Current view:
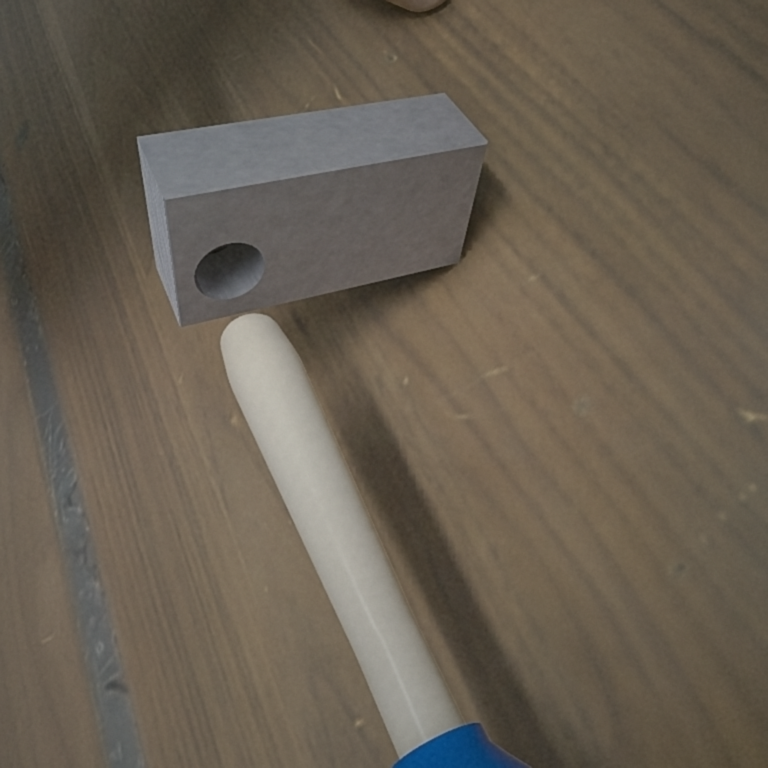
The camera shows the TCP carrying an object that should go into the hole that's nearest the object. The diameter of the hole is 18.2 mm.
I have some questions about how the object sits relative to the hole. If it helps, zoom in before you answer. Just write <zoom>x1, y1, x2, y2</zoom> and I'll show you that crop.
<zoom>30, 220, 470, 660</zoom>
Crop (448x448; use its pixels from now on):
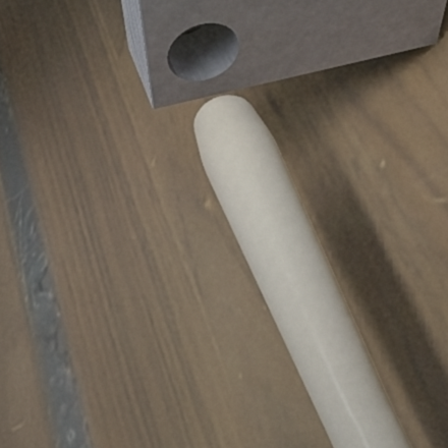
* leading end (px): [220, 112]
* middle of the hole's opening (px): [203, 52]
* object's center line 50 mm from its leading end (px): [295, 280]
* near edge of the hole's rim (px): [192, 27]
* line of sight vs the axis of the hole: 44 degrees
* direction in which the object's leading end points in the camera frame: [-0.40, -0.72, 0.57]
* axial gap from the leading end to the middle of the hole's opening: 17.6 mm
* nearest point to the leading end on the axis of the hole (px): [226, 101]

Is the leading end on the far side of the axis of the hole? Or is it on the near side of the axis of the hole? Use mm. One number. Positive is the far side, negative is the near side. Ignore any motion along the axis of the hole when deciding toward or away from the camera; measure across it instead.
+2.6

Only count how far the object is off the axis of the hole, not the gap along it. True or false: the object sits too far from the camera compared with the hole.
True

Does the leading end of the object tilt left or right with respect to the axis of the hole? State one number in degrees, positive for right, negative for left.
+1

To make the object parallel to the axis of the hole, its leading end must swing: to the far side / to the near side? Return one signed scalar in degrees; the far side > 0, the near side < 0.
-1

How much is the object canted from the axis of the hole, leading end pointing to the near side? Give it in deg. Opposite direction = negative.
-1
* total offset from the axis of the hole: 3.5 mm
